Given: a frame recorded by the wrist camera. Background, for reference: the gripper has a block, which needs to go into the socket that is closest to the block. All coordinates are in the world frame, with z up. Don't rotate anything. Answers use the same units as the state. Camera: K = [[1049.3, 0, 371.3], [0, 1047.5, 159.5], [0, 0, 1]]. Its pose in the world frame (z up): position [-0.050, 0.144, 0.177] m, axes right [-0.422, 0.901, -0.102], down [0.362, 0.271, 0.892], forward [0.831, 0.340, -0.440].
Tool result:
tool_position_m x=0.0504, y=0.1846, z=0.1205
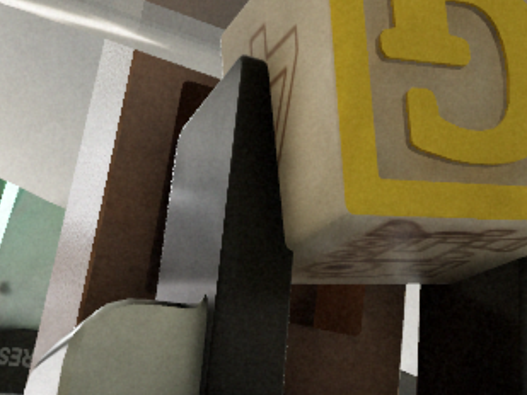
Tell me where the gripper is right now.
x=0.0504, y=0.1846, z=0.1205
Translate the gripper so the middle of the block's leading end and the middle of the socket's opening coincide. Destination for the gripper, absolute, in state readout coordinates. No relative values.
x=0.0704, y=0.1832, z=0.1196
